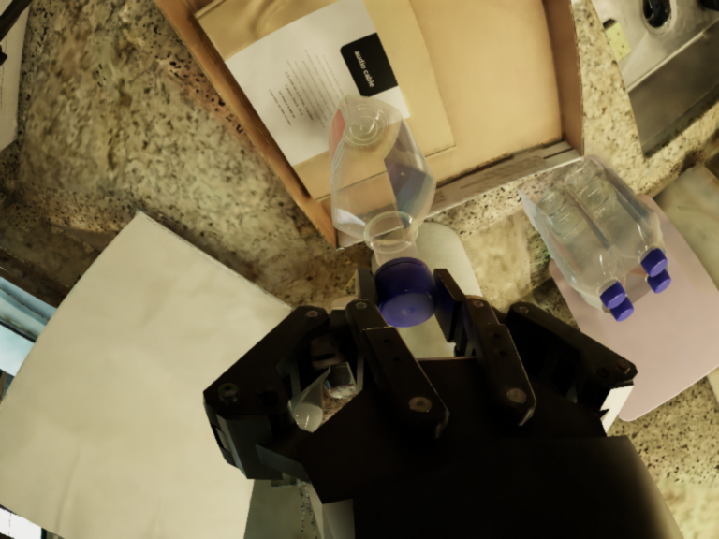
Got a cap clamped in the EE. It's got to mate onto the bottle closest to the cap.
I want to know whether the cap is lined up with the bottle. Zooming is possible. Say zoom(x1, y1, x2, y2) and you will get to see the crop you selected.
zoom(340, 210, 460, 330)
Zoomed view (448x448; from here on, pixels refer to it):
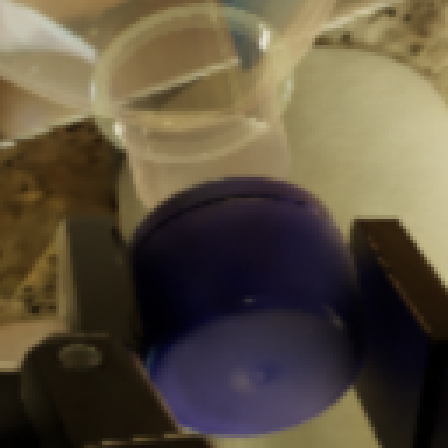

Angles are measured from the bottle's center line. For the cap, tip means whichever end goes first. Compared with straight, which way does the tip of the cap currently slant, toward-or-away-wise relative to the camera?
Away from the camera

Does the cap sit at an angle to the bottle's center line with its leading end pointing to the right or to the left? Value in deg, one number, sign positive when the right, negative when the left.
+2
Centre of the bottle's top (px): (213, 173)
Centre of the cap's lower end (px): (233, 253)
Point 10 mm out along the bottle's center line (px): (225, 223)
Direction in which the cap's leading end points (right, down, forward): [-0.05, -0.69, 0.72]
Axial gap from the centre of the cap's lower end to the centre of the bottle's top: 15 mm
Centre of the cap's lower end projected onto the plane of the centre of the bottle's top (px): (214, 173)
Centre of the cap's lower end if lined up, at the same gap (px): (232, 252)
